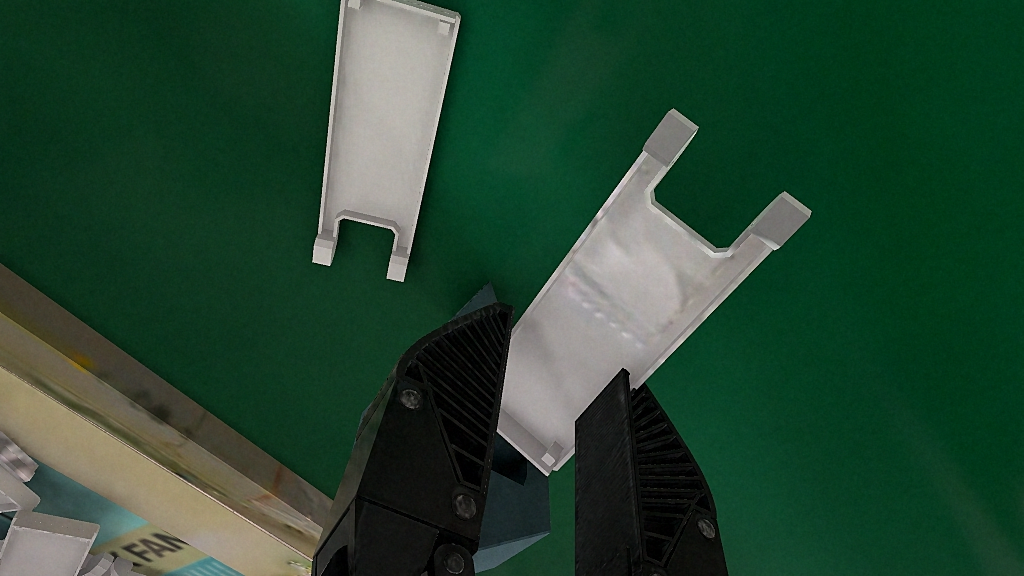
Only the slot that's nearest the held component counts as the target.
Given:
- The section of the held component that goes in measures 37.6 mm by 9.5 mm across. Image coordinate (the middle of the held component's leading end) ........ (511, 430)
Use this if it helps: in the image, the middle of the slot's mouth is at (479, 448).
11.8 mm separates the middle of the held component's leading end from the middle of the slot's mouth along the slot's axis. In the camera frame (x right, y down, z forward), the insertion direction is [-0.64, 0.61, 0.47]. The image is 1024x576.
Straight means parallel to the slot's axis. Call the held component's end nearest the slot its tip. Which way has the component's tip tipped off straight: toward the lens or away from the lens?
Away from the lens, by 5.9°.
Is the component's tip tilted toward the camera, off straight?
No.
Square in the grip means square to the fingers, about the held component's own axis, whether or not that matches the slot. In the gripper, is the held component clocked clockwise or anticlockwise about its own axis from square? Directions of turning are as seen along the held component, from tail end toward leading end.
Clockwise
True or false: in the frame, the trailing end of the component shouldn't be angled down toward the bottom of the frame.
False
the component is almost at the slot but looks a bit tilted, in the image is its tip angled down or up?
its tip is angled down.
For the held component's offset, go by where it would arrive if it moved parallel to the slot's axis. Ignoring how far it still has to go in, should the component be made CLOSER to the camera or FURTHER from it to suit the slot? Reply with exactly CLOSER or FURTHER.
CLOSER
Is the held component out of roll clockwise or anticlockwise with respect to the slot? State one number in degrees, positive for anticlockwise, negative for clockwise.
-29.9
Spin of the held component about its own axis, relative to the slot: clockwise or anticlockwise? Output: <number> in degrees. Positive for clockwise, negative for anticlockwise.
29.9
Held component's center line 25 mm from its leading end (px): (552, 382)
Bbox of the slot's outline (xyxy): [428, 409, 527, 485]
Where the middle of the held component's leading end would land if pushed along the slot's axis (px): (488, 448)
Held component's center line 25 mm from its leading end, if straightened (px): (564, 389)
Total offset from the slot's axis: 3.7 mm
